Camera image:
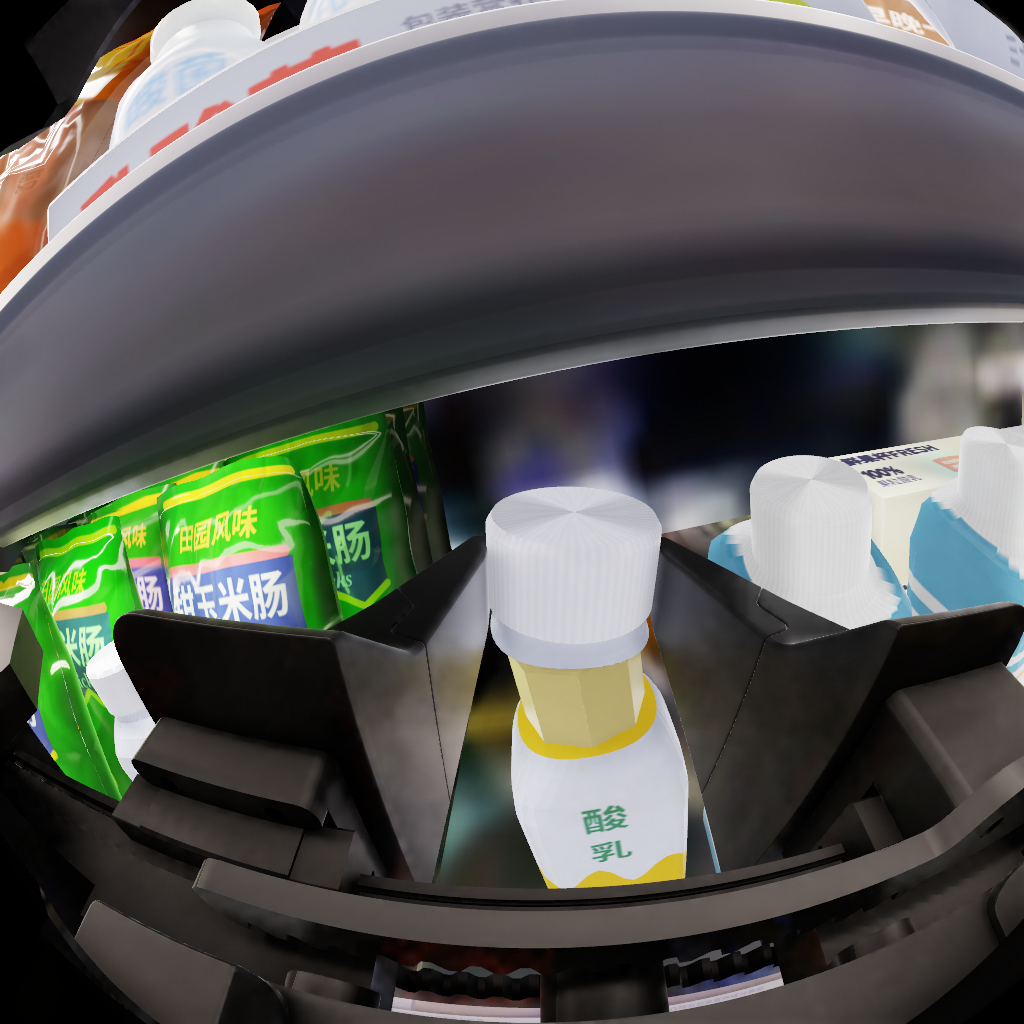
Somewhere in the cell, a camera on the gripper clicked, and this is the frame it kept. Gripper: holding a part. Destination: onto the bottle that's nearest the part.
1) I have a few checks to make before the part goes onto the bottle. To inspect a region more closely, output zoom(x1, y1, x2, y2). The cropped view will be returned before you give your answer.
zoom(430, 440, 710, 720)
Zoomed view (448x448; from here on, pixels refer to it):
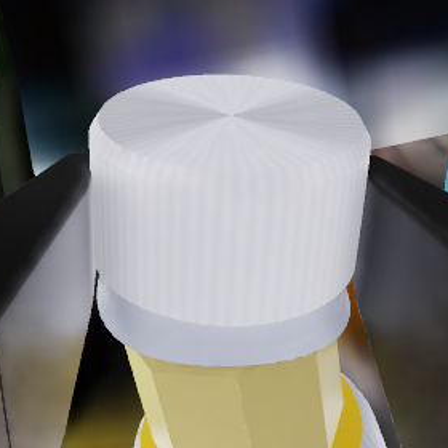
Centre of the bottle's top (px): (225, 312)
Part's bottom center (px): (222, 287)
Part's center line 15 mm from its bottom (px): (227, 194)
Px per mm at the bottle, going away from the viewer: 3.8
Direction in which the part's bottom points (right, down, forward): [0.01, 0.93, 0.36]
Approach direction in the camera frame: [0.23, 0.92, 0.31]
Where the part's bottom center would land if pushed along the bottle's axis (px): (227, 311)
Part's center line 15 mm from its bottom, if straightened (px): (203, 195)

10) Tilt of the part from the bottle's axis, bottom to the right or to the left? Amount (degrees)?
12 degrees left

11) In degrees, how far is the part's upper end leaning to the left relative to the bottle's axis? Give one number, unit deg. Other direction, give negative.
-12

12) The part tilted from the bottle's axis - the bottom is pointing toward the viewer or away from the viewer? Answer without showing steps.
Away

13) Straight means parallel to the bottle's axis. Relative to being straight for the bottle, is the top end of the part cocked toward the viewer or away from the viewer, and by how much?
Toward the viewer, 2°
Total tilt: 13 degrees
